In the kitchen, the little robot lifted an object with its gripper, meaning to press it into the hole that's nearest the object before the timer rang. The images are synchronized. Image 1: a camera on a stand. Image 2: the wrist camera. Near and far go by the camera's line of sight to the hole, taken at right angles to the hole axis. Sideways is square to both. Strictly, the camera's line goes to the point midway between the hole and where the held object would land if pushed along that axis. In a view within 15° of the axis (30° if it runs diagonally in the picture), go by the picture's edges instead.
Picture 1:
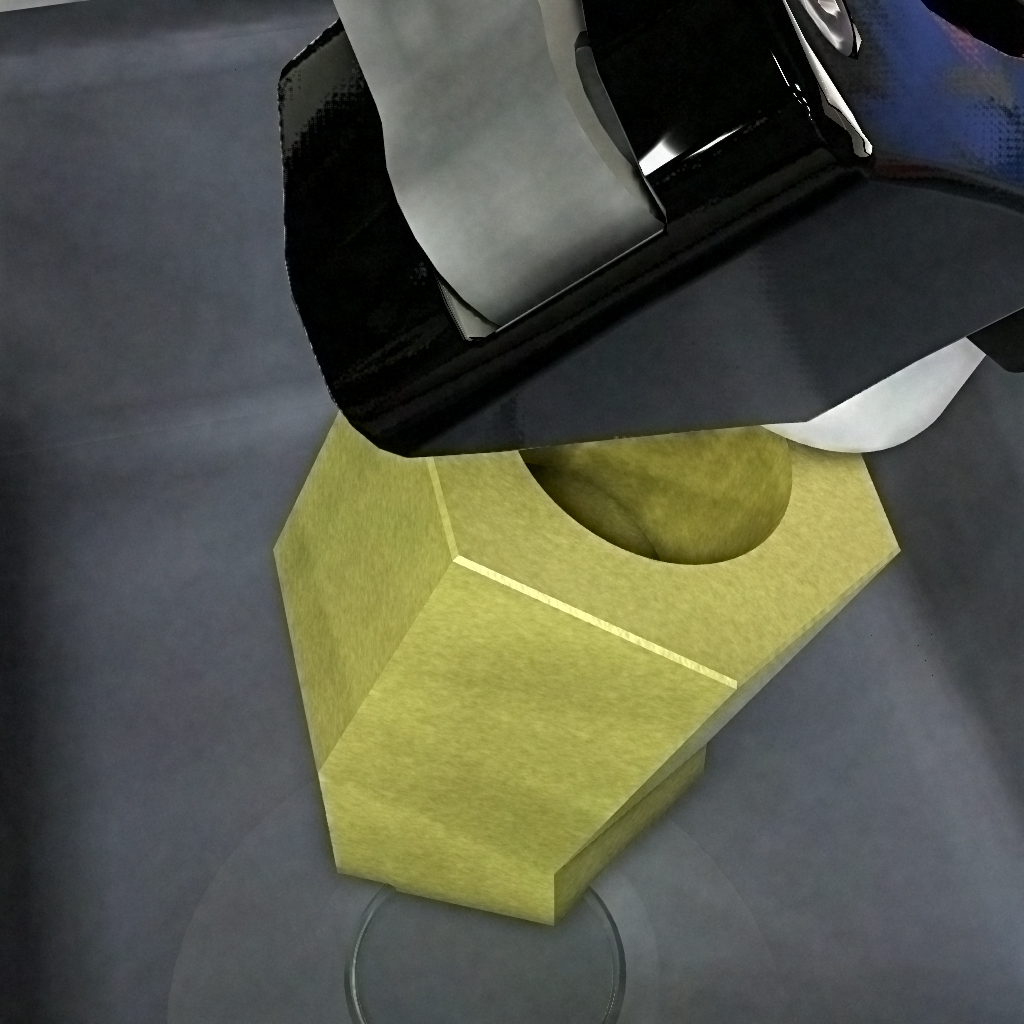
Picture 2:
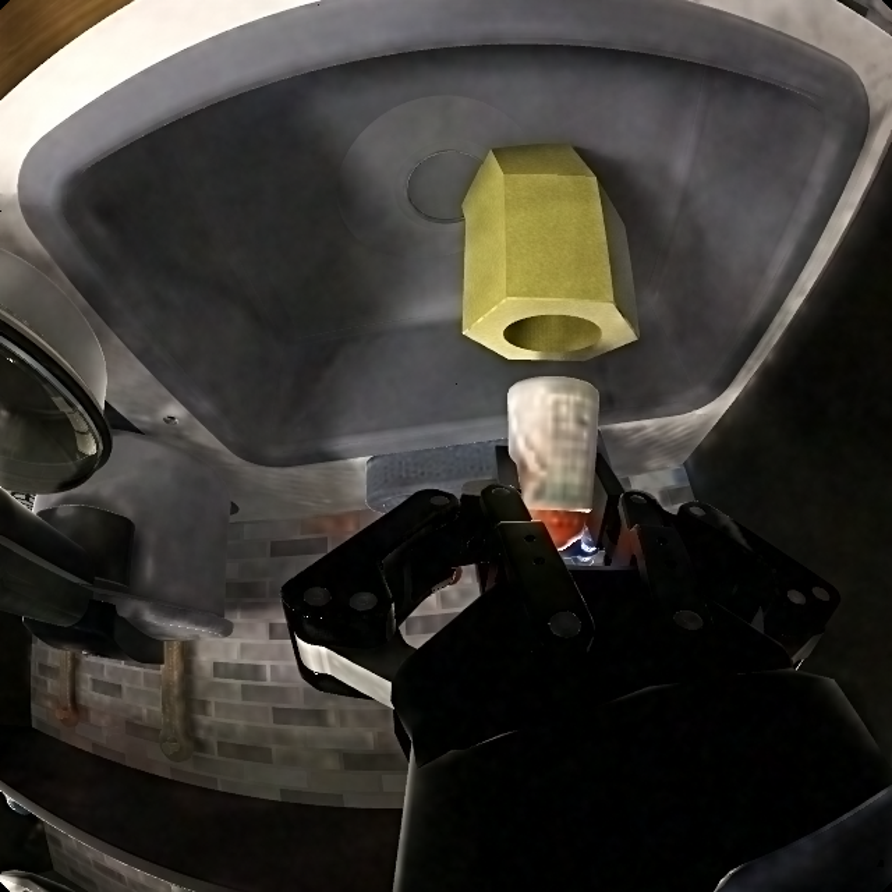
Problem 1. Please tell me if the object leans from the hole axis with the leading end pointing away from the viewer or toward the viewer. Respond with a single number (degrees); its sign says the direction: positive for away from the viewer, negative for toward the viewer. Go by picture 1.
3.1
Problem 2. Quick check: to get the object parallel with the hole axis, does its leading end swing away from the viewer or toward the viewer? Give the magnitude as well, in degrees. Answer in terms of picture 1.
Toward, 3.1°
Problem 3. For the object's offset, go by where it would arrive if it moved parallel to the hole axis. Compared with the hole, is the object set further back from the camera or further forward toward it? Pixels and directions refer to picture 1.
Further back
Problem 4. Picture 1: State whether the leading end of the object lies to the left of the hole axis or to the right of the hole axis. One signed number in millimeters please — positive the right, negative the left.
7
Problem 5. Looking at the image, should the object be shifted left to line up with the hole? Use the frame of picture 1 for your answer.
Yes
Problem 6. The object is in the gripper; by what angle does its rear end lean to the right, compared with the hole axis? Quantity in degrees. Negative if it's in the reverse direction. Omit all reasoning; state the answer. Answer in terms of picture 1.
-1.2
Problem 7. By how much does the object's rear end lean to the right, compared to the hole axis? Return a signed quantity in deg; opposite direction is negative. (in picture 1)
-1.2
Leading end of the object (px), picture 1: (801, 331)
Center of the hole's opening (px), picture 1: (651, 429)
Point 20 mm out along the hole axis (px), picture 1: (729, 322)
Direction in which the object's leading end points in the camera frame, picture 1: [-0.31, 0.52, 0.79]
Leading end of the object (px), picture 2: (553, 389)
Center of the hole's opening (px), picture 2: (552, 335)
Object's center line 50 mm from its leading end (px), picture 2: (549, 522)
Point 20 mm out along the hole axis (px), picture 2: (553, 387)
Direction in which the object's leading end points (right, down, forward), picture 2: [0.07, -0.98, 0.17]
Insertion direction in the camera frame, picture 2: [0.04, -0.99, 0.12]
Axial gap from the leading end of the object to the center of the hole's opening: 18 mm
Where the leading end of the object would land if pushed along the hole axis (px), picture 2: (552, 345)
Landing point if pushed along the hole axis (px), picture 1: (728, 424)
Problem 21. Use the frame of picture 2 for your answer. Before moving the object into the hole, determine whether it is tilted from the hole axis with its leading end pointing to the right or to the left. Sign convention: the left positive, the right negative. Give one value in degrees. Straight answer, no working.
-1.0
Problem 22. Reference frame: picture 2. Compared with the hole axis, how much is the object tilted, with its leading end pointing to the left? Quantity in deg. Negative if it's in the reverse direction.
-1.0
